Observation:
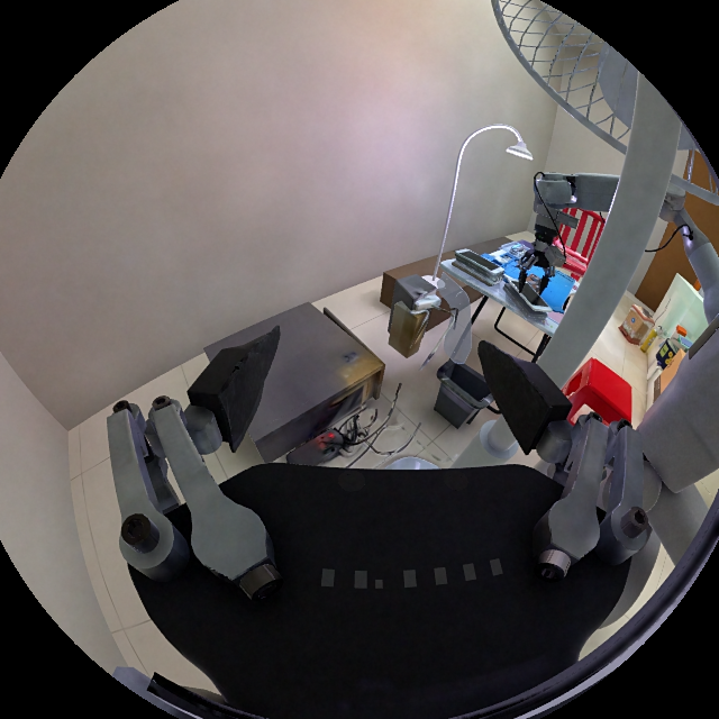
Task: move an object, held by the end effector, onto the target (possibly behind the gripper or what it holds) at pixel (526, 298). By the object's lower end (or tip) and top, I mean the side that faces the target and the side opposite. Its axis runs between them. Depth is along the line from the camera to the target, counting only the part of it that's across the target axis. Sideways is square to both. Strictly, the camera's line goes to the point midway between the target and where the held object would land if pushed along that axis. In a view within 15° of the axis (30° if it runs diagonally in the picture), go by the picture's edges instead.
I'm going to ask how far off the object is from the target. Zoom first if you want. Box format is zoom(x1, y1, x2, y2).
zoom(470, 230, 590, 350)
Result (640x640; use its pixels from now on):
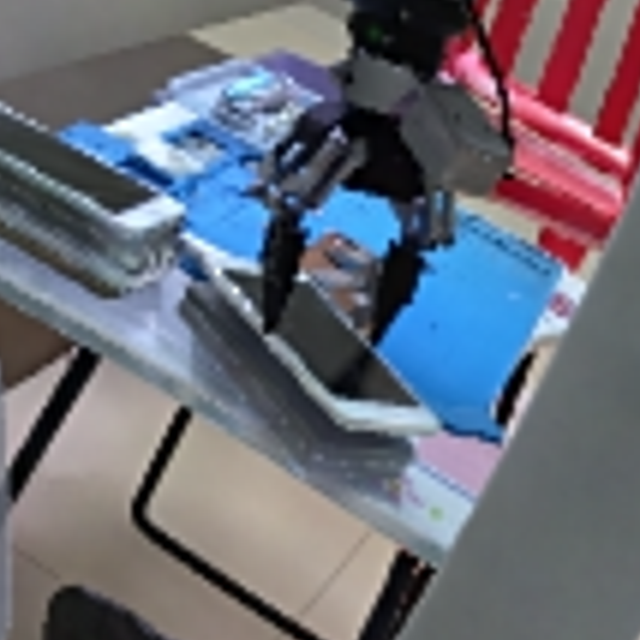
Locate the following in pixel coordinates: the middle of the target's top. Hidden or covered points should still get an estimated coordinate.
(301,360)
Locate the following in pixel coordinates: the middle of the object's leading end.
(315,346)
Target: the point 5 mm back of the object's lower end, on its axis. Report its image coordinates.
(318,338)
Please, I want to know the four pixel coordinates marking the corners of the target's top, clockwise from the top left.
(185,278), (283,292), (423,453), (322,442)
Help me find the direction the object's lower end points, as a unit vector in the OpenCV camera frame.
[-0.07, 0.70, 0.71]
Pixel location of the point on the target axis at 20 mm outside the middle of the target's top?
(315,329)
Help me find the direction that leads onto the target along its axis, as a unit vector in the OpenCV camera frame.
[-0.07, 0.70, 0.71]
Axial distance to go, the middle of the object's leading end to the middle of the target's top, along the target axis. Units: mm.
Hard to tell from this far: probably 0 to 42 mm. A closer look would help.
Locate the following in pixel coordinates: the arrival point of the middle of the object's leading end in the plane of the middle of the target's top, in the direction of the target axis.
(305,366)
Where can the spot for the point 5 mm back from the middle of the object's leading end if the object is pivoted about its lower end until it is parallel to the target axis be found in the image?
(318,338)
